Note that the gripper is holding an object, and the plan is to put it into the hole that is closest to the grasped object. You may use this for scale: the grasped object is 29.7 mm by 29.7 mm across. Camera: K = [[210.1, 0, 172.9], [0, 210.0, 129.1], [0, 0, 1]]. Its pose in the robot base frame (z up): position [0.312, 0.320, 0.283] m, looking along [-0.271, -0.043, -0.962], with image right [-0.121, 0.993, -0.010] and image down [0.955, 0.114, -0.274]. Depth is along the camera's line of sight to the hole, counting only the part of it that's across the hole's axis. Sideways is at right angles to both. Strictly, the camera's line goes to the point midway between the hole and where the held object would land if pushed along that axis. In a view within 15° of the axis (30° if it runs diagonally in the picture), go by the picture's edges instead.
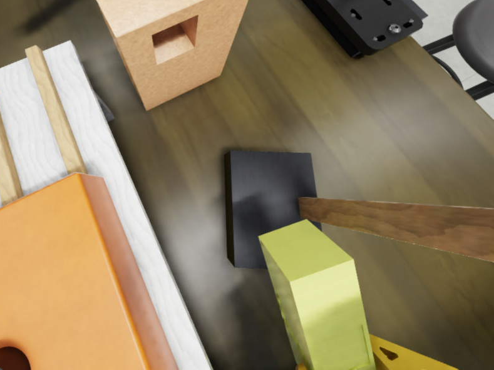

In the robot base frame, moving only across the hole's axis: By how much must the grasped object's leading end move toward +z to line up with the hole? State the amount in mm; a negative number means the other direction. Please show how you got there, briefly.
Move to the right ≈ 0.1 mm, along [-0.53, 0.78, 0.34]
Move further from the camera ≈ -0.2 mm, along [-0.19, 0.28, -0.94]
z: 0.1 × 0.34 + -0.2 × -0.94 = 0.2 mm
Answer: 0.2
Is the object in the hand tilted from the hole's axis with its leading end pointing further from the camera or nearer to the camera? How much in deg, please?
nearer, 23 degrees
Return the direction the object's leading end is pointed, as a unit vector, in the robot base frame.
[-0.80, -0.42, 0.44]
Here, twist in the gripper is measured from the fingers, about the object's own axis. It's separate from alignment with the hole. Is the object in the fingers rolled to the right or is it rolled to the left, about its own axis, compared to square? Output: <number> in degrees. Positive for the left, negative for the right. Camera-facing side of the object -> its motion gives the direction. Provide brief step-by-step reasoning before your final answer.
Across its leading end, its midline runs from (271,256) to (326,236)
Square in the fingers, that would run from (273,258) to (324,234)
So it's rolled about 6° to the left
Answer: 6
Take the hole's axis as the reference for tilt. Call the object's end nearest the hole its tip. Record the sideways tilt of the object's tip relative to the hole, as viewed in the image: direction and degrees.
Right, 14°
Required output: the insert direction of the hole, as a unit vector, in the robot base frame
[-0.83, -0.56, 0.00]
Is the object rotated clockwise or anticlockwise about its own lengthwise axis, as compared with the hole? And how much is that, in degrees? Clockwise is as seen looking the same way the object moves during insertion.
anticlockwise, 5 degrees
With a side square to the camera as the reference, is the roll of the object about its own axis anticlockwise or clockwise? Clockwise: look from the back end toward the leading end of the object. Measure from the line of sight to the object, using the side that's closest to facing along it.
clockwise
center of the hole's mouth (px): (175,42)
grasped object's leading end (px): (299,246)
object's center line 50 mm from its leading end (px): (318,321)
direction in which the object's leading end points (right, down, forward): [-0.32, -0.93, -0.18]
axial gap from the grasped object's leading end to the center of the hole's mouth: 137.0 mm
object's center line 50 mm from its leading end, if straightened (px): (366,357)
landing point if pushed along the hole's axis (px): (175,42)
